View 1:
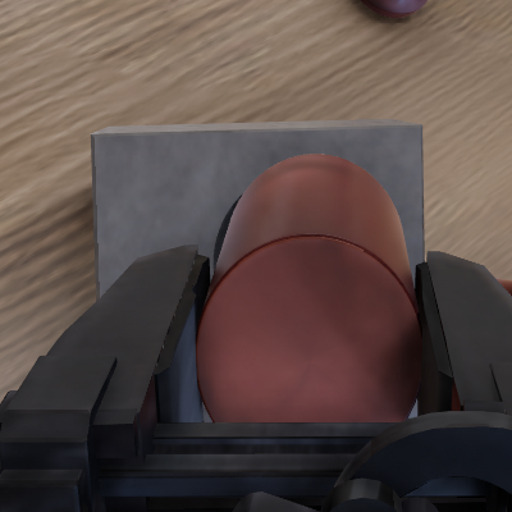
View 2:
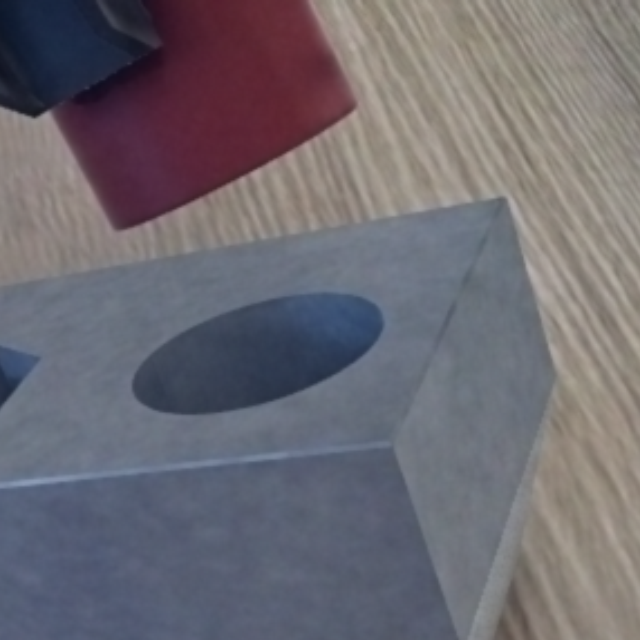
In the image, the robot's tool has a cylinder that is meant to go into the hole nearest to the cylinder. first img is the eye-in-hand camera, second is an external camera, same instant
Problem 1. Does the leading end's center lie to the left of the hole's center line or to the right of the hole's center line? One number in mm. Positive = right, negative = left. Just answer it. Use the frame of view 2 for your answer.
7

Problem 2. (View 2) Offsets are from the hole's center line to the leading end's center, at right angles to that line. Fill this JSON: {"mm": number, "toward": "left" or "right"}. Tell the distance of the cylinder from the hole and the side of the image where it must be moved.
{"mm": 7, "toward": "left"}

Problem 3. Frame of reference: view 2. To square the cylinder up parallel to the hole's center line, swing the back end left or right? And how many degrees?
Right, 8°

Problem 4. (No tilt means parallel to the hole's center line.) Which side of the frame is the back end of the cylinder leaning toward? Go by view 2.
Left

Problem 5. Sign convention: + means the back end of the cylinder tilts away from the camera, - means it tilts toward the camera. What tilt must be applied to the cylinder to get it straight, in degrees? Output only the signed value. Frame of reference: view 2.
-13

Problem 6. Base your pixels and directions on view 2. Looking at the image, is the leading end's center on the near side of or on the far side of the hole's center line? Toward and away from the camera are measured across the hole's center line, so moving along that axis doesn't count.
Near side

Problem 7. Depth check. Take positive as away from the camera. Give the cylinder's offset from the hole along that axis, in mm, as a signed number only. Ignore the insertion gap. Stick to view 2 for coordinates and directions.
-6

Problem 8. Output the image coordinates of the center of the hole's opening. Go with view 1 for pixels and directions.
(291, 263)

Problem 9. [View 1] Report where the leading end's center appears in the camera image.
(315, 252)

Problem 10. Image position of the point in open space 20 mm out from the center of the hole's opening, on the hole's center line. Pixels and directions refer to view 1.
(300, 282)

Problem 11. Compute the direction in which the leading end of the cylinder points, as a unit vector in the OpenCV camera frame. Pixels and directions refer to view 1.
[-0.02, -0.26, 0.97]

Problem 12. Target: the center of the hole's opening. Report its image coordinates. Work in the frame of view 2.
(255, 351)

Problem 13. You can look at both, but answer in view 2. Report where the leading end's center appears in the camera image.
(235, 170)

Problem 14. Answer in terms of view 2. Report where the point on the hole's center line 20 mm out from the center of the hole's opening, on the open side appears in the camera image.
(213, 239)

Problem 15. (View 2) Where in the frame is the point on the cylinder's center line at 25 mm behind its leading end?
(154, 15)

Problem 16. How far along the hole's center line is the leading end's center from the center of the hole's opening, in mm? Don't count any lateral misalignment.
31 mm

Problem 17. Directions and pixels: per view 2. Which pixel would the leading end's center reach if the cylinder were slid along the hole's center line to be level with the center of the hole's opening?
(300, 350)

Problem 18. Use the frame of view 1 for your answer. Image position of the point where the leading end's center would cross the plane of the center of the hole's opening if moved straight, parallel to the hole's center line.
(299, 227)

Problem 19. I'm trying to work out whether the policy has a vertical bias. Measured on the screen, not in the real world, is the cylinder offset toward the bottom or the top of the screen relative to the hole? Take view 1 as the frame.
Top

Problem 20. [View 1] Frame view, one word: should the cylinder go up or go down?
down

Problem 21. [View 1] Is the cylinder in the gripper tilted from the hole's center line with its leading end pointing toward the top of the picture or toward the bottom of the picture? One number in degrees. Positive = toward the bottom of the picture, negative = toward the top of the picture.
-13

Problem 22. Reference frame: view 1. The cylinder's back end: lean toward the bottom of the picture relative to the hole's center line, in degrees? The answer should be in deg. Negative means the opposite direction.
13
